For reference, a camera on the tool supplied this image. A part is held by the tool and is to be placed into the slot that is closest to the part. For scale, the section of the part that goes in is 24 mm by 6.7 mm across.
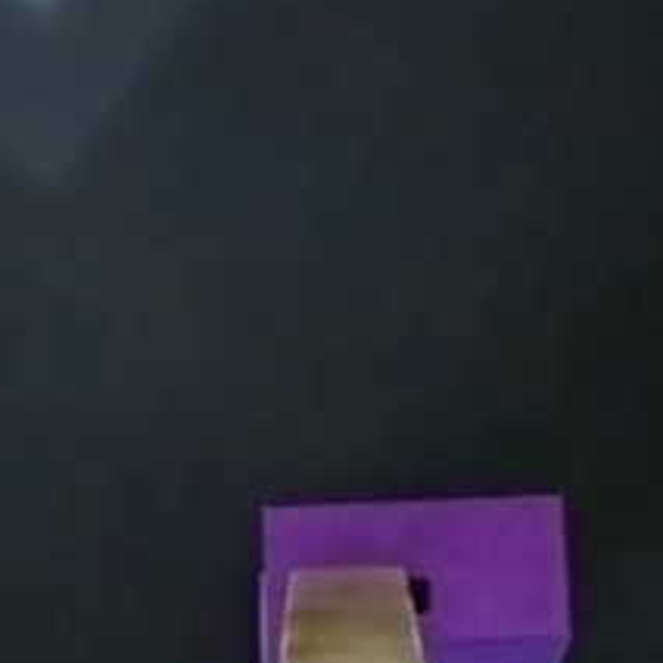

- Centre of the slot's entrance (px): (372,597)
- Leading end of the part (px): (346,581)
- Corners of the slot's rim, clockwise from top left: (312,582), (431,577), (433,613), (313,618)
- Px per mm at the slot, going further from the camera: 4.5
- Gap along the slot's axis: 3.3 mm
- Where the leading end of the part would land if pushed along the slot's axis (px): (346,587)
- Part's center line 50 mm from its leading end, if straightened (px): (348,487)
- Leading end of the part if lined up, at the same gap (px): (372,592)

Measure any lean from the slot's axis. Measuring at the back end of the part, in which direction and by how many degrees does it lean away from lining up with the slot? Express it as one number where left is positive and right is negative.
-2°

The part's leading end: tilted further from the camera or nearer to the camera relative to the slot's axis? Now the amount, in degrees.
Further, 24°

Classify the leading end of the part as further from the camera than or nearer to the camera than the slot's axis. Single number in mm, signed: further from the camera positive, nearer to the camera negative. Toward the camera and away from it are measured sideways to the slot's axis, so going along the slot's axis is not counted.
+2.1

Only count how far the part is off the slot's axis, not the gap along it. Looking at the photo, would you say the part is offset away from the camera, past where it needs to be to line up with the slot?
Yes
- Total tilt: 24°
